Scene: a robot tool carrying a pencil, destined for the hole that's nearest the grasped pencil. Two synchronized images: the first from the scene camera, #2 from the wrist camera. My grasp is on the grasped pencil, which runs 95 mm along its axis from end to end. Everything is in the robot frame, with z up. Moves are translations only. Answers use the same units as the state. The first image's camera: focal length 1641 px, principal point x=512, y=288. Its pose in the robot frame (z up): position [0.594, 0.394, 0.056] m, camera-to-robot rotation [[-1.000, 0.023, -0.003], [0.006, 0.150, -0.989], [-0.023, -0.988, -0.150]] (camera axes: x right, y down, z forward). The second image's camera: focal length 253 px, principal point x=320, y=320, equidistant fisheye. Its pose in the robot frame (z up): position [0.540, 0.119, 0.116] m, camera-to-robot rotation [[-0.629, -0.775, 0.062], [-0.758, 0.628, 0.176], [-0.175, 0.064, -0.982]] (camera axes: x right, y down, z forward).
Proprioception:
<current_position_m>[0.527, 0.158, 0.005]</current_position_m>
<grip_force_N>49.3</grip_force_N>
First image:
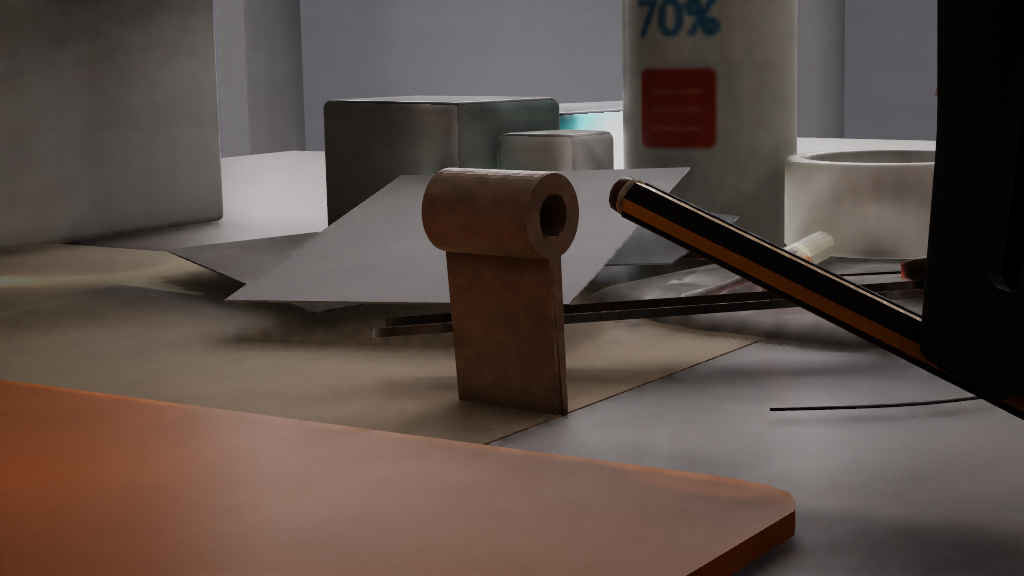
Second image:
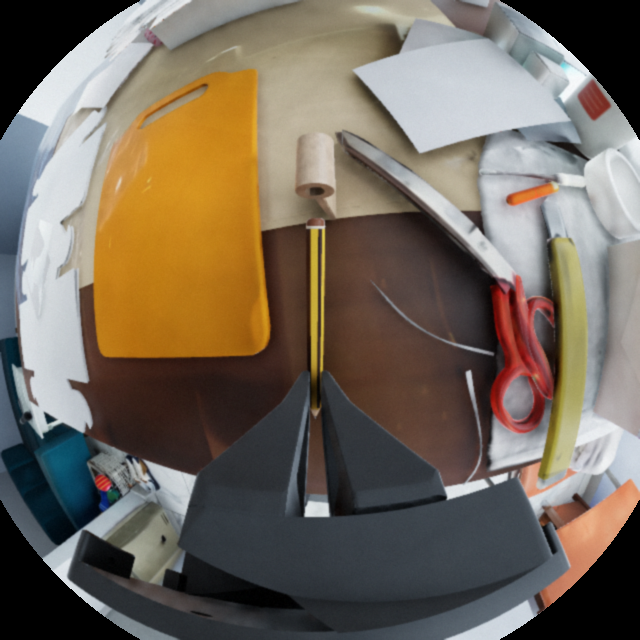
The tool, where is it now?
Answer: [0.527, 0.158, 0.005]
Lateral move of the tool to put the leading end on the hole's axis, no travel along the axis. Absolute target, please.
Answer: [0.528, 0.159, 0.000]
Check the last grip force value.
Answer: 49.3 N
